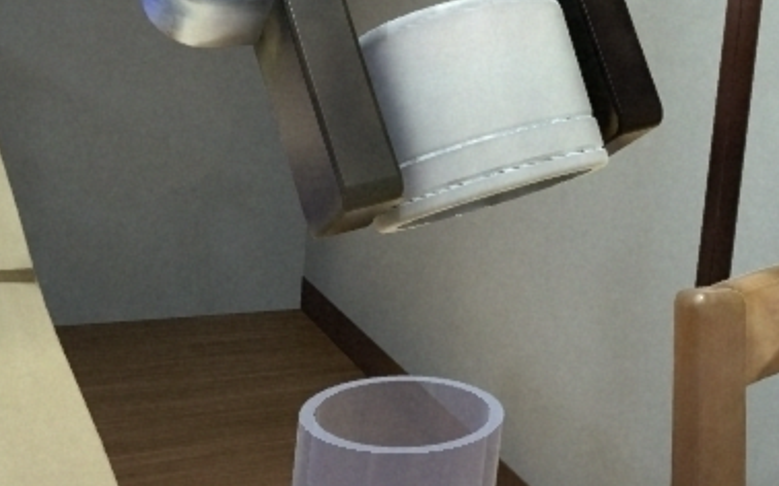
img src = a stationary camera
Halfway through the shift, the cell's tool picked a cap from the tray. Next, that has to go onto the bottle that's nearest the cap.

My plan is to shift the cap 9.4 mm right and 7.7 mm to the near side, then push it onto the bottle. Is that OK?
No. That move goes the wrong way. Tilt the cap's back end 21° right and 15° to the near side, pivoting on its bottom. Move the cap 9.4 mm left and 7.7 mm to the near side. Then slide it straight on.
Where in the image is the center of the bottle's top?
(405, 410)
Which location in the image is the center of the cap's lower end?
(496, 199)
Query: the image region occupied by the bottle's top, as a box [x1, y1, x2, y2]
[299, 374, 503, 452]
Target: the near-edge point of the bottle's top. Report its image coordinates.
(397, 452)
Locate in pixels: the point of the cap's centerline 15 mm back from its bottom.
(463, 91)
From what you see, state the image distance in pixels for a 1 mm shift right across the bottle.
8.2
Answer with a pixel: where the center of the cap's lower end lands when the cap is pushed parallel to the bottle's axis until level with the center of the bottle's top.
(480, 389)
